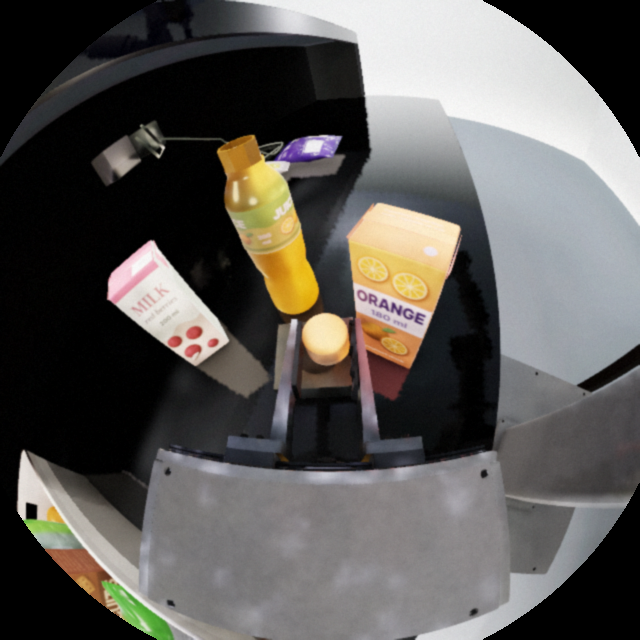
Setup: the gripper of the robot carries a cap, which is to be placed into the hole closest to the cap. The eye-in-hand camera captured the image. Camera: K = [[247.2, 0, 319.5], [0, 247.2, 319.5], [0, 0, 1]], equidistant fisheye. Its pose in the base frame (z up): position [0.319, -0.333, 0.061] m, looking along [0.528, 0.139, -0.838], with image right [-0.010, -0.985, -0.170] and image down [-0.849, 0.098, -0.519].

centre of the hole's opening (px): (317, 352)
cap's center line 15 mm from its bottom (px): (325, 335)
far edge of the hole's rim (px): (310, 334)
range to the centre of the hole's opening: 18.6 cm
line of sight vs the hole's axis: 26 deg
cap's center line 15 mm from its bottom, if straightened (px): (324, 334)
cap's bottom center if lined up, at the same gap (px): (314, 345)
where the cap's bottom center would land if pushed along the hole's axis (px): (330, 351)
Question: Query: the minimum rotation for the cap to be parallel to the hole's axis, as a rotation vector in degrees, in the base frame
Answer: [-1, 3, 0]
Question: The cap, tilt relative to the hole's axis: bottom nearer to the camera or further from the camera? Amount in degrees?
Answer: further, 3 deg
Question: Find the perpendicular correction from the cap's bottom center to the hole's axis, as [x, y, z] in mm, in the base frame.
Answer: [-0.1, 9.9, 0.0]
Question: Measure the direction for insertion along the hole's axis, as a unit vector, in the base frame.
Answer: [0.00, 0.00, -1.00]
